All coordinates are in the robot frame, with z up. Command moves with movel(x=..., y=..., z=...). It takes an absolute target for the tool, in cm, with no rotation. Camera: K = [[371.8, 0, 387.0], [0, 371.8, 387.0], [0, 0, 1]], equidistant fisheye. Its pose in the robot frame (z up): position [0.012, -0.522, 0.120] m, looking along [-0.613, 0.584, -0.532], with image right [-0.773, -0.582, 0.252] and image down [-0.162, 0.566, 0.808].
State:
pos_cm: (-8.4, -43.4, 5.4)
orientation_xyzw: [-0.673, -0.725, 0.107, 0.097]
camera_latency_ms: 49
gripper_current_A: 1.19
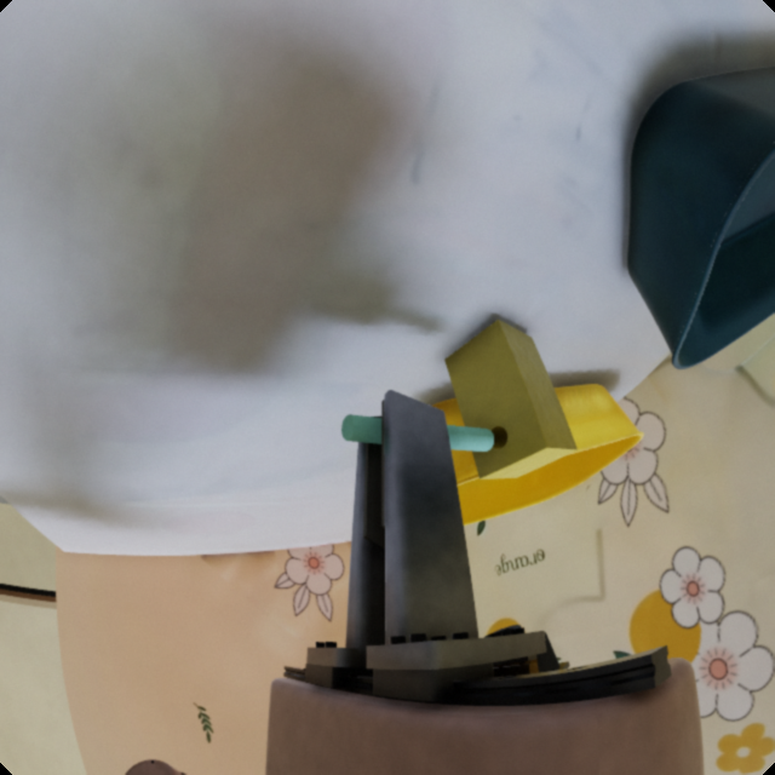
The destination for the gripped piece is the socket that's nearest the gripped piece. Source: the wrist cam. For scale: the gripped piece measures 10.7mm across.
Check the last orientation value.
[-0.673, -0.725, 0.107, 0.097]
